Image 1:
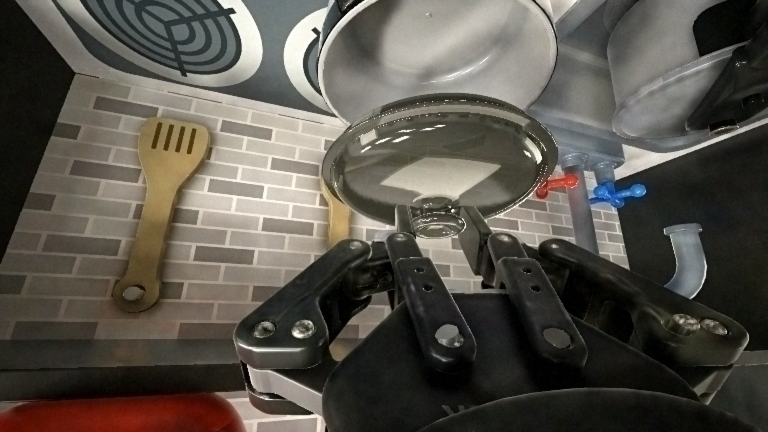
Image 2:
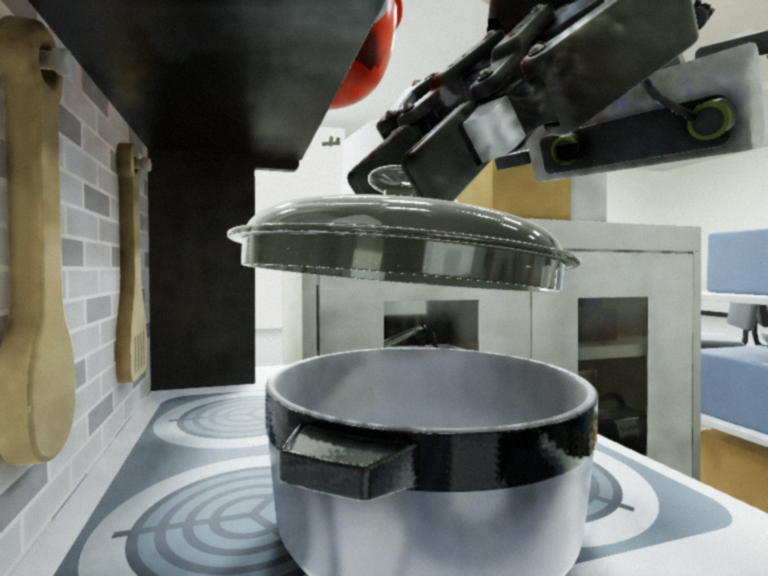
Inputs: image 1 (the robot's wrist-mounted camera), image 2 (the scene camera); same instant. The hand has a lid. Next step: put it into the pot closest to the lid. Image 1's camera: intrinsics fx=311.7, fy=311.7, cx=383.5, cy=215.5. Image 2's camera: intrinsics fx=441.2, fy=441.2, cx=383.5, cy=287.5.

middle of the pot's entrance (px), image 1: (430, 90)
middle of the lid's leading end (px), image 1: (432, 166)
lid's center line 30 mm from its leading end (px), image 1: (435, 215)
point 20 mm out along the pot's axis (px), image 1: (431, 122)
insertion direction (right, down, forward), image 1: [0.02, -0.95, 0.30]
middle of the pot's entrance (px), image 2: (425, 374)
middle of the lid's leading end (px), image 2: (399, 279)
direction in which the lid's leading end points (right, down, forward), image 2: [-0.09, 1.00, 0.00]
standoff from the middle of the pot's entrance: 38 mm
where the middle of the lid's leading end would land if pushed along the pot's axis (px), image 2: (398, 381)
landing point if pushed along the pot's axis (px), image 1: (431, 108)
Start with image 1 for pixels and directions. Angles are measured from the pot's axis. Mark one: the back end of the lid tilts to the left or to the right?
right
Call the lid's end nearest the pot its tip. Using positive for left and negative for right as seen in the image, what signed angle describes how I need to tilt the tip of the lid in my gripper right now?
-2°
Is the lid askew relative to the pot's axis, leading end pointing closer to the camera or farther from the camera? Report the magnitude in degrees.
farther, 5 deg
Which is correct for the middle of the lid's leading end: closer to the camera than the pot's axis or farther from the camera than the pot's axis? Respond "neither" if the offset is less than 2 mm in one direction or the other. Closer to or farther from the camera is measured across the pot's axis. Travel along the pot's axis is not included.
farther
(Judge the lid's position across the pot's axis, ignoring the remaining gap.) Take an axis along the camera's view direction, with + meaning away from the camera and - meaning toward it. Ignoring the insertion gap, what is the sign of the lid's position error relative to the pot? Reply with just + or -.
+
